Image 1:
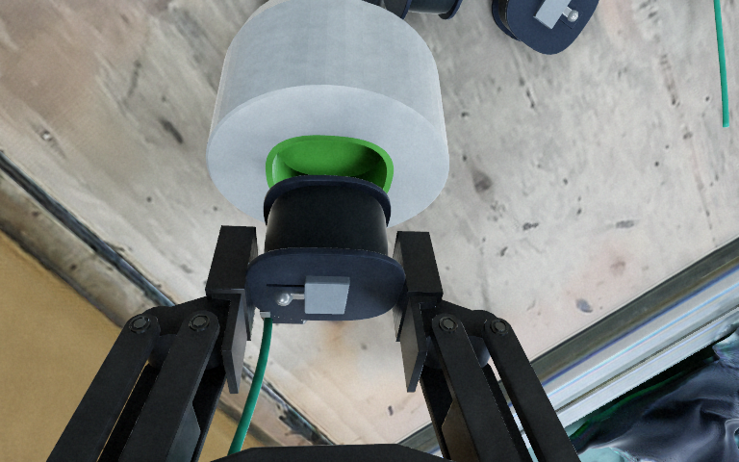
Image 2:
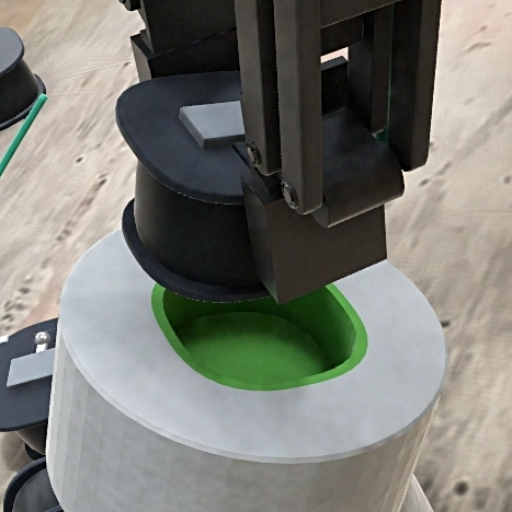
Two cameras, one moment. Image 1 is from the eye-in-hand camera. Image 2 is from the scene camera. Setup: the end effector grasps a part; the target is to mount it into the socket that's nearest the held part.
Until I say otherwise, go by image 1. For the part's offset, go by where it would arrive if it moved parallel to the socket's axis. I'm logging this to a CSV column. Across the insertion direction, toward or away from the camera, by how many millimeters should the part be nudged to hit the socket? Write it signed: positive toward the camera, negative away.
-10.6
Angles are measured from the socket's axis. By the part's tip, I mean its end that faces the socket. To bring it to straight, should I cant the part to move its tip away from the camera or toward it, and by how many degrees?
Tip toward the camera, 2°
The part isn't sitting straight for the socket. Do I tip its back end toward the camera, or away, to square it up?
Away
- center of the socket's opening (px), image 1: [329, 178]
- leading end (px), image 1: [327, 213]
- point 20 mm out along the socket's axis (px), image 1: [327, 238]
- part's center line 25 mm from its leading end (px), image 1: [325, 306]
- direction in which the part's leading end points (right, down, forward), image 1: [-0.03, -0.85, 0.53]
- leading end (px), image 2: [223, 240]
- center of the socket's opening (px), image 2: [260, 317]
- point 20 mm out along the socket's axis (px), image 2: [280, 225]
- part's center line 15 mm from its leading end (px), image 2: [235, 163]
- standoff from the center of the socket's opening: 19.0 mm
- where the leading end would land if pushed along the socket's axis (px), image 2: [206, 329]
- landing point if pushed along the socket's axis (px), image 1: [329, 154]
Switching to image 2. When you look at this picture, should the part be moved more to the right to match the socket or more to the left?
right
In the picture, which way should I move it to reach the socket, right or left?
right
